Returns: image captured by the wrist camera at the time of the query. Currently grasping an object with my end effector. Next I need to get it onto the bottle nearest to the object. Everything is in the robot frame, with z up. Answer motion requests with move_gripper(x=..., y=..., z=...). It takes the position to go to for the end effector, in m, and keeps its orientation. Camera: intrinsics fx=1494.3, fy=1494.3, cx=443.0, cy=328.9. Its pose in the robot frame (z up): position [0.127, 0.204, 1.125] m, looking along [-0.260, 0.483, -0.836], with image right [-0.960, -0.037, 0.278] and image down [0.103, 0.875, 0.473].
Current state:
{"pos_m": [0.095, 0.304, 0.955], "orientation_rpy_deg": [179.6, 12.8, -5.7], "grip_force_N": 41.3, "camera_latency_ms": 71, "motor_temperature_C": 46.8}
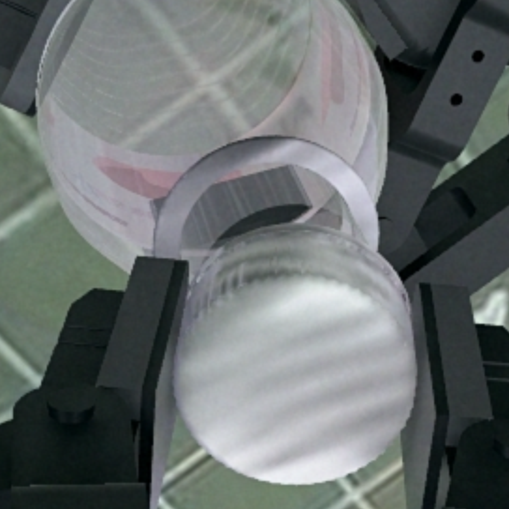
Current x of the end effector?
0.095
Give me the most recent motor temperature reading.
46.8 C
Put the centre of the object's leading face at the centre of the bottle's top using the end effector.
move_gripper(x=0.095, y=0.301, z=0.935)
